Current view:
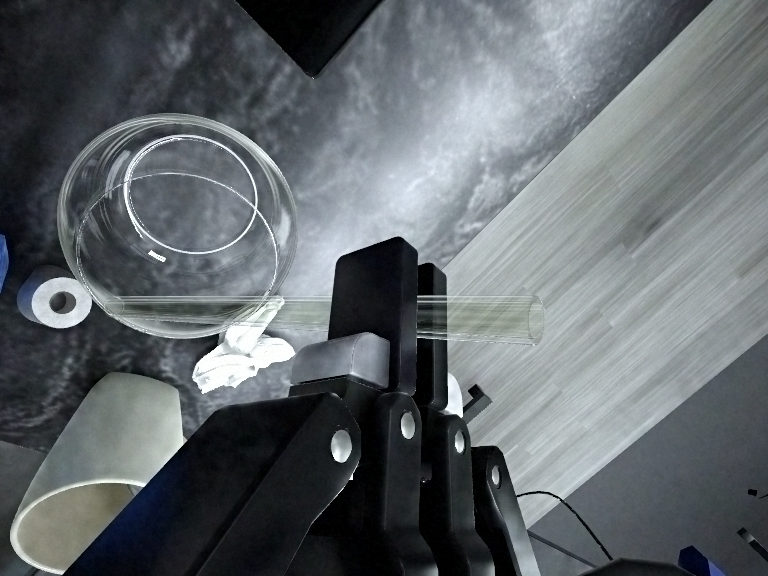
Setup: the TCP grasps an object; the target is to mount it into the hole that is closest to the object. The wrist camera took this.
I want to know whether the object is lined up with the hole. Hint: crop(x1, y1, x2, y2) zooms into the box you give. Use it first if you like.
crop(30, 220, 170, 360)
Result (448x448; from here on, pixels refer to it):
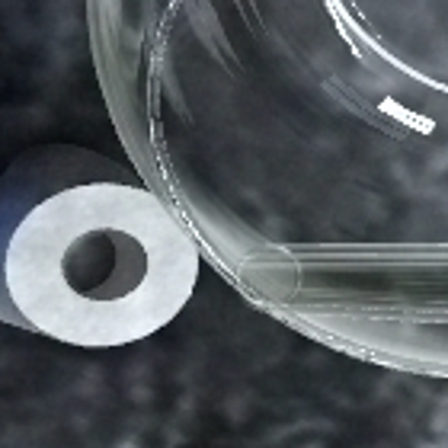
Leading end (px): (268, 278)
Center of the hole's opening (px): (105, 264)
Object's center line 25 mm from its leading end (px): (339, 280)
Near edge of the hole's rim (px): (63, 256)
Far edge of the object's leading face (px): (302, 285)
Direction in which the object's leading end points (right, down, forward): [-0.78, 0.01, 0.62]
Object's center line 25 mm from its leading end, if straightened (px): (337, 291)
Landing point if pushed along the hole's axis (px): (108, 248)

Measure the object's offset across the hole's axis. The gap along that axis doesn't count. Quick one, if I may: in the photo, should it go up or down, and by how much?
Down, 3.1 mm

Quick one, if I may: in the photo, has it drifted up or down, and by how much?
Up, 3.1 mm

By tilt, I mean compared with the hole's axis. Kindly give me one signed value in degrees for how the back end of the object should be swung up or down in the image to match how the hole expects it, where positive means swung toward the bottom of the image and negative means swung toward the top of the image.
+3.5°

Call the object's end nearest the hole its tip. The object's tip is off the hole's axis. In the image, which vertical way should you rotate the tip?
Up
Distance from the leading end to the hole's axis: 3.1 mm
